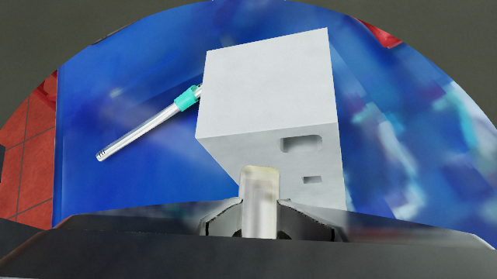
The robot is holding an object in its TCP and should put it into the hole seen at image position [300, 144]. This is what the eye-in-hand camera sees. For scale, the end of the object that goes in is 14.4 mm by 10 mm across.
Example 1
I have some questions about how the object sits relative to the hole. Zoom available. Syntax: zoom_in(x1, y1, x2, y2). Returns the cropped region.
zoom_in(120, 69, 330, 279)
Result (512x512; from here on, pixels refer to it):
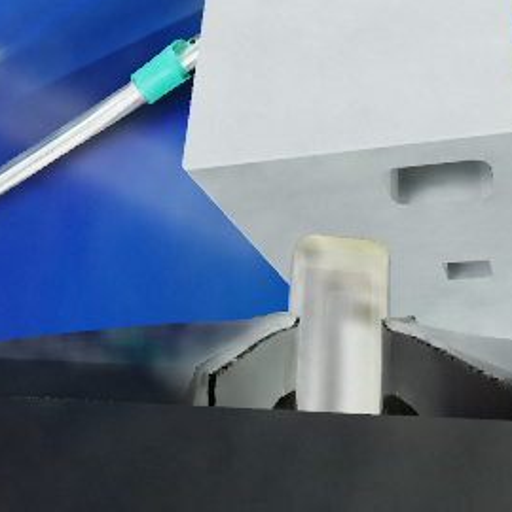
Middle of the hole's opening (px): [439, 183]
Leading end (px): [340, 243]
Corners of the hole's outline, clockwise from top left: [377, 170], [489, 157], [497, 196], [394, 206]
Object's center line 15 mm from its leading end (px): [337, 338]
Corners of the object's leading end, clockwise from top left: [300, 228], [391, 237], [377, 256], [291, 248]
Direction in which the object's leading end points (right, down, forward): [0.05, -0.91, 0.42]
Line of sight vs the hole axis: 62 deg
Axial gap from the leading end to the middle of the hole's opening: 15.8 mm
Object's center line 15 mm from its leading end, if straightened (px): [338, 336]
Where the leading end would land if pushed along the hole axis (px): [342, 155]

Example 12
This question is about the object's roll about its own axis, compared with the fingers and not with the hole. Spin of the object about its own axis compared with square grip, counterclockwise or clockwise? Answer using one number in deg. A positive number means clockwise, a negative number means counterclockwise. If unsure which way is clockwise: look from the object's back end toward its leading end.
9

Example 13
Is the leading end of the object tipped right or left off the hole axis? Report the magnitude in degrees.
1 deg right

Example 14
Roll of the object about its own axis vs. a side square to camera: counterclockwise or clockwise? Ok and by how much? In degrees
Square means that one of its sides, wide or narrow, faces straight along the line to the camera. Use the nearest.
10 deg clockwise

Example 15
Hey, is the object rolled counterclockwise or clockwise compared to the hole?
Clockwise

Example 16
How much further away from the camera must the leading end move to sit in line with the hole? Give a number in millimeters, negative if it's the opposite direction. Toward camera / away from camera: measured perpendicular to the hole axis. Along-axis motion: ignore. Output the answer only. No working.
10.3

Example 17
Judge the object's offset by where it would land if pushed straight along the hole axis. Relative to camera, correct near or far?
Far
